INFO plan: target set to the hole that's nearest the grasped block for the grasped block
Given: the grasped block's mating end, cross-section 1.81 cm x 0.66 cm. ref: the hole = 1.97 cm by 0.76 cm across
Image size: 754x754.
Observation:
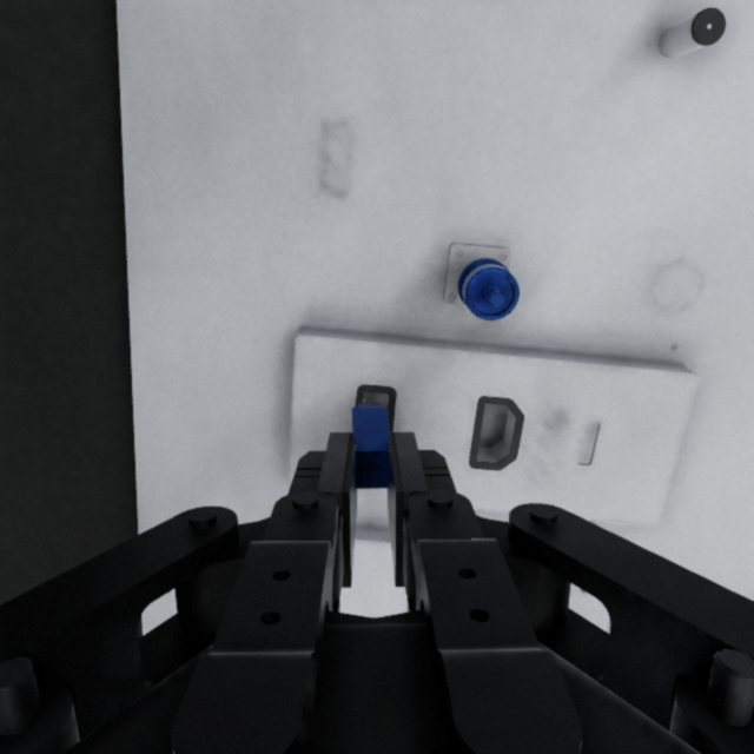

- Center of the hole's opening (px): (373, 423)
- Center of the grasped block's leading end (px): (369, 432)
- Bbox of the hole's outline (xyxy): [358, 391, 389, 454]
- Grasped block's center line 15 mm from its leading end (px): (371, 451)
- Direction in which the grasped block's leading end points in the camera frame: [-0.04, -0.25, 0.97]
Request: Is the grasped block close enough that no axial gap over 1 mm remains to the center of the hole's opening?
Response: No
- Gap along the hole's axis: 8.2 mm
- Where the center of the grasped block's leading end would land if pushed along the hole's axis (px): (370, 421)
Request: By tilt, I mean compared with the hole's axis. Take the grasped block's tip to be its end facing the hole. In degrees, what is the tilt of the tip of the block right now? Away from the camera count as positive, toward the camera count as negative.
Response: +4.0°
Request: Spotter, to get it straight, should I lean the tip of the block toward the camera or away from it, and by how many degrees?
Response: Toward the camera, 4.0°
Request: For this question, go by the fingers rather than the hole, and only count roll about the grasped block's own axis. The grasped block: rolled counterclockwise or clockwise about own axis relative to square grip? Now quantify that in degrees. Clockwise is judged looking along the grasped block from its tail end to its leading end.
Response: 0.8° counterclockwise
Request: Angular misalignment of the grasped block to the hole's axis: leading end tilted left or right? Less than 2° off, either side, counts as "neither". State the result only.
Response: Left
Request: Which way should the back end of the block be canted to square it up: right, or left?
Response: It should be canted left.
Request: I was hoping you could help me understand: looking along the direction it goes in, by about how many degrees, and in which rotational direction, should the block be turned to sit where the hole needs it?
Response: 6.0° clockwise
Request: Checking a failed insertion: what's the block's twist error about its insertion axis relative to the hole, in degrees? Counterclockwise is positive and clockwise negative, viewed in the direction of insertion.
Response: 6.0°
